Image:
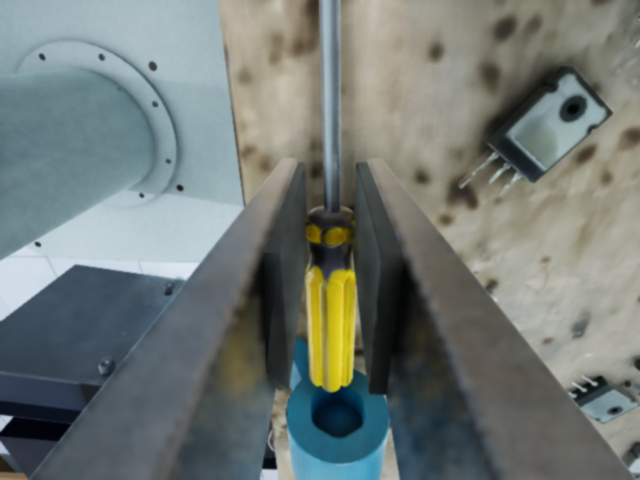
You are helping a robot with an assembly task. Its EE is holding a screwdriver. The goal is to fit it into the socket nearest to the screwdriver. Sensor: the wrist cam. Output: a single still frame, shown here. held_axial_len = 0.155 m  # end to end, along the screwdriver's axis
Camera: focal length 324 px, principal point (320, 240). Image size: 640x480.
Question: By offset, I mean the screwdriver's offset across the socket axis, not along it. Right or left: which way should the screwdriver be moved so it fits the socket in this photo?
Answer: right
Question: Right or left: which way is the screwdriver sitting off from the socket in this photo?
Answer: left
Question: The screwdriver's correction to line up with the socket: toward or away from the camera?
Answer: Toward
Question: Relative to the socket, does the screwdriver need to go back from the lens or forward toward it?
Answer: Forward toward the lens, 10.9 mm.
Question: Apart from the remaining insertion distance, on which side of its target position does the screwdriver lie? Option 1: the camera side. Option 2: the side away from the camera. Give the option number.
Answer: 2
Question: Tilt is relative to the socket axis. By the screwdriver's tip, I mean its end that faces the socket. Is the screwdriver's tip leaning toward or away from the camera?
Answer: It's leaning toward the camera.
